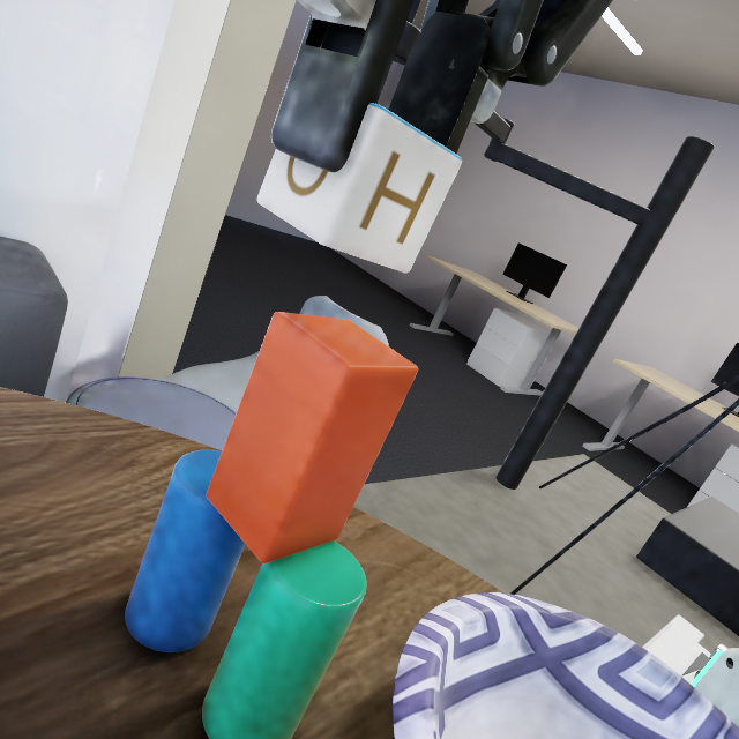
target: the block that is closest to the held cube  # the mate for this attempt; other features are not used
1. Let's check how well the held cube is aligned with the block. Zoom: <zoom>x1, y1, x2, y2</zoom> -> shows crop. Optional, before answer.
<zoom>140, 50, 510, 420</zoom>
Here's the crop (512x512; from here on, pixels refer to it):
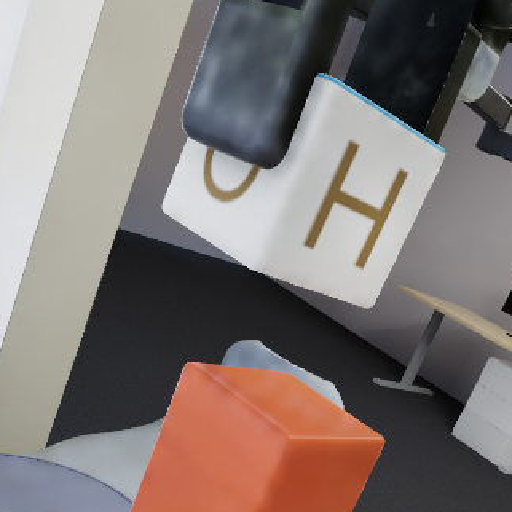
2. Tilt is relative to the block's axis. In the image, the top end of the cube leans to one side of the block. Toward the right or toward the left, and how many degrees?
Toward the right, 2°
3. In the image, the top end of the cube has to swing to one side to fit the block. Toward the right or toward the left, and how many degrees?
Toward the left, 2°
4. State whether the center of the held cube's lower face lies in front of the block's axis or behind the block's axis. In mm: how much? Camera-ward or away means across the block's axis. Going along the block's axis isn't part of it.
2.8 mm behind
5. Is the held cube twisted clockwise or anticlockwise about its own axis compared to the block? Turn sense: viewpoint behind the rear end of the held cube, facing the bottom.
Clockwise
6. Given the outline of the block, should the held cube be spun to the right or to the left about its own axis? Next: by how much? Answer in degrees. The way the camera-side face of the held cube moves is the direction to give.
6° right
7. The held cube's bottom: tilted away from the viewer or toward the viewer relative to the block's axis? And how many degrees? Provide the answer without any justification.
1° toward
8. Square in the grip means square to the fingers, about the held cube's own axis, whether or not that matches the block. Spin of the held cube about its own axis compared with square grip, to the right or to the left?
Left
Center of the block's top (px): (289, 399)
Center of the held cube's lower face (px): (266, 261)
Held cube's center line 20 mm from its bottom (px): (312, 155)
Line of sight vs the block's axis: 74°
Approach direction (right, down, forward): [-0.39, 0.87, 0.30]
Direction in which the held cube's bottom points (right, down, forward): [-0.42, 0.86, 0.28]
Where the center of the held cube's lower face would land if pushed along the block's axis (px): (224, 369)
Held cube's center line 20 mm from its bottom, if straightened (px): (308, 153)
